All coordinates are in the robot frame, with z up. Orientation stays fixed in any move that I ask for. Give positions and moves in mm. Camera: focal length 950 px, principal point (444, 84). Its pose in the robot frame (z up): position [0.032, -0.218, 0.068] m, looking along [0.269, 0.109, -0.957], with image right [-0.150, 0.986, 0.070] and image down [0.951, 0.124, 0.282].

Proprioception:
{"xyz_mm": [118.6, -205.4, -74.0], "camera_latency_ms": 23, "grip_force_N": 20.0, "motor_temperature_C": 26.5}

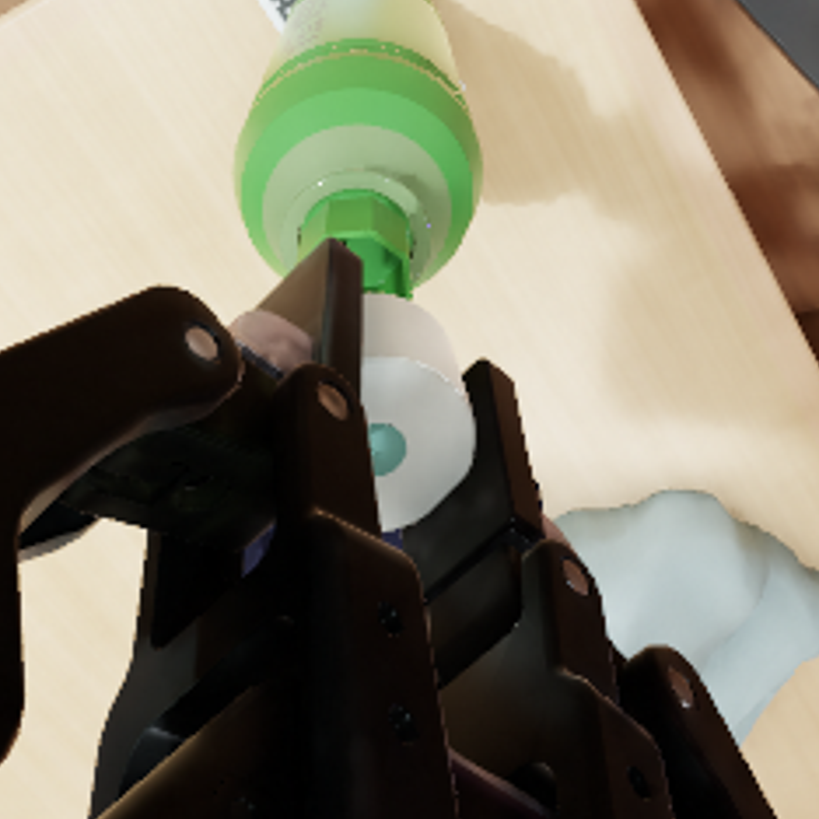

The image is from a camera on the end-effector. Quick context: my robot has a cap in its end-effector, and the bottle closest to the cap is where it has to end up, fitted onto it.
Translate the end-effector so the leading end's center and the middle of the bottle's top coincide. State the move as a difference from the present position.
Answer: [2.7, -2.3, -35.3]
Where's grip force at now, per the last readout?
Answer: 20.0 N
